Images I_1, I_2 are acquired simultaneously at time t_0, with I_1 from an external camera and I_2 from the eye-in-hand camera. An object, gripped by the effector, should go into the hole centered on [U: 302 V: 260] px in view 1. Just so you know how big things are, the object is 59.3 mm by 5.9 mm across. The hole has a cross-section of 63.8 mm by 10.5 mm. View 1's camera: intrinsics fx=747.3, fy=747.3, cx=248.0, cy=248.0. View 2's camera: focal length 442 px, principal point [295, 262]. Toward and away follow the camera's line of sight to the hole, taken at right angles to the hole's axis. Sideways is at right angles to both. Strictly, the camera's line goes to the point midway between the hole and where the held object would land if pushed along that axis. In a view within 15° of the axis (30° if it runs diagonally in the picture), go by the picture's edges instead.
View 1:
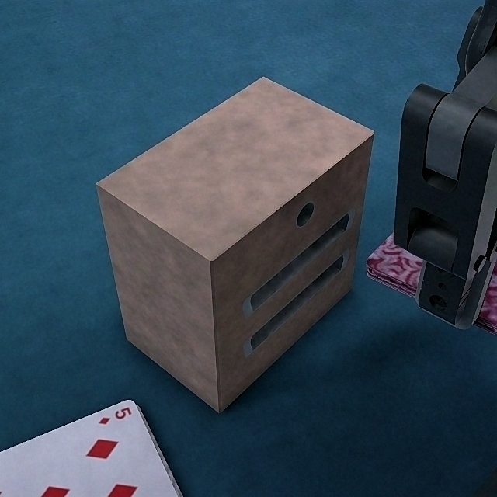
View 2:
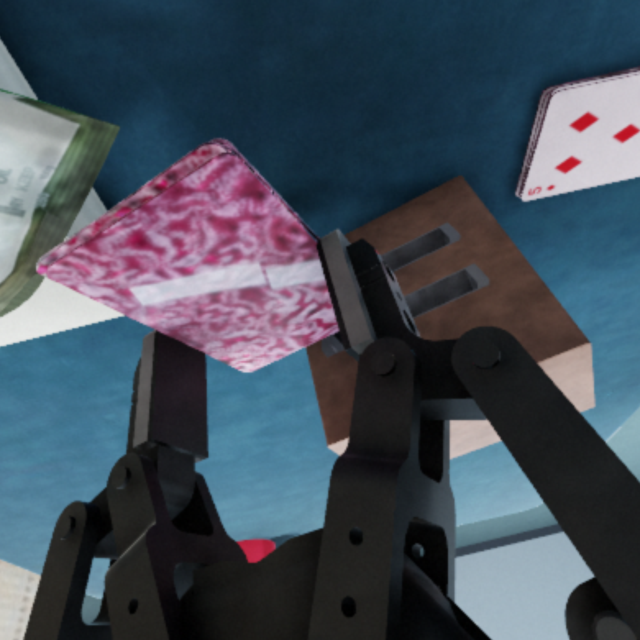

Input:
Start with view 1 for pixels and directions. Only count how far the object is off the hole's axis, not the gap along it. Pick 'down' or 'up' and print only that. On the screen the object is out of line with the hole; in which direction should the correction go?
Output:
down
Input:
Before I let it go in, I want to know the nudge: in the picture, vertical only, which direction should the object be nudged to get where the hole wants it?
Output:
Down
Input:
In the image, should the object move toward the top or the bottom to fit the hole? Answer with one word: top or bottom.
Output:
bottom
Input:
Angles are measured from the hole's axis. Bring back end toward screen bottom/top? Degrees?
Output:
Toward screen bottom, 7°
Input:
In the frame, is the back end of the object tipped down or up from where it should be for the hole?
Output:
up
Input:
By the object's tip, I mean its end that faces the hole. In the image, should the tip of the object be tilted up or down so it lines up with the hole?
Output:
up
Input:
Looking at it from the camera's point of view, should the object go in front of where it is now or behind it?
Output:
front
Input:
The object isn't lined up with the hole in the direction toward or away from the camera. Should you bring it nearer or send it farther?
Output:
Nearer
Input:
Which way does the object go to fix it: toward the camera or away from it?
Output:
Toward the camera, 11.8 mm.
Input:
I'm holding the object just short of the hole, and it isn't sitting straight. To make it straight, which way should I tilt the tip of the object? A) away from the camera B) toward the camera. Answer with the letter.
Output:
B
